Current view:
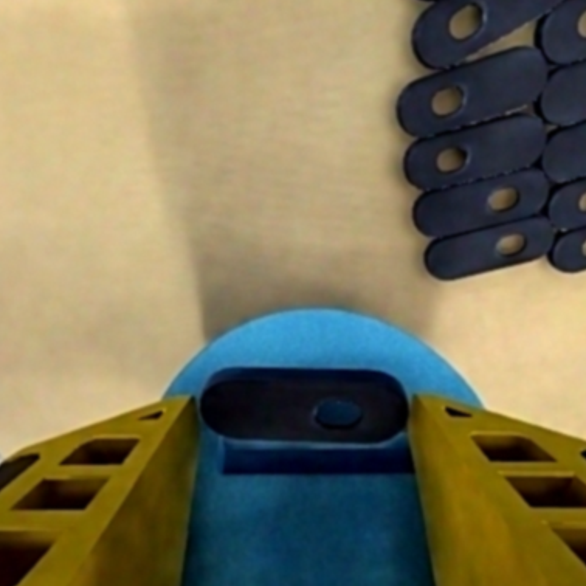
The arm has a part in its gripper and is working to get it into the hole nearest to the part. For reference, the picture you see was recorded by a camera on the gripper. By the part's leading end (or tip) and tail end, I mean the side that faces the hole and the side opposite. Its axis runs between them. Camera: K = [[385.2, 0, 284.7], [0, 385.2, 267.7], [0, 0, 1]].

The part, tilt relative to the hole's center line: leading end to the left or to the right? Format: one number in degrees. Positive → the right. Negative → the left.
1
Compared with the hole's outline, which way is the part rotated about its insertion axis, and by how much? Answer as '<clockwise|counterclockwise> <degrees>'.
clockwise 2
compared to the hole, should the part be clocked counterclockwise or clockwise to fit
counterclockwise
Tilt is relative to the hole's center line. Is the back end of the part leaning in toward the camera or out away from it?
away
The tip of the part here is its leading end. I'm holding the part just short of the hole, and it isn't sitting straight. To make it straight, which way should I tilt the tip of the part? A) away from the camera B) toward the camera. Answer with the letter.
A
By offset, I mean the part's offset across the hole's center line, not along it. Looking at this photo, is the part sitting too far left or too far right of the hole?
It's sitting too far left.
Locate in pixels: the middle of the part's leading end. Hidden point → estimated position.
(302,437)
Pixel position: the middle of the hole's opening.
(320,452)
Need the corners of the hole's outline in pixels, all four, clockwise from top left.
(219,434), (420,432), (430,473), (214,474)
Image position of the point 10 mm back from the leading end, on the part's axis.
(302,407)
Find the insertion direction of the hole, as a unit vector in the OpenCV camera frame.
[0.03, 0.70, 0.72]
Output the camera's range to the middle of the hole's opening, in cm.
11.5 cm
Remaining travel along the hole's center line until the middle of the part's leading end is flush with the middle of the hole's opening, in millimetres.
10 mm
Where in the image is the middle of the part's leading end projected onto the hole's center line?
(321,438)
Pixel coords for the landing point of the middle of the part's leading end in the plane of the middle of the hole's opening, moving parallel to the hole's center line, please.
(302,451)
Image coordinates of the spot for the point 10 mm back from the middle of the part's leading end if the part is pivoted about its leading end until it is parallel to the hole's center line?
(302,421)
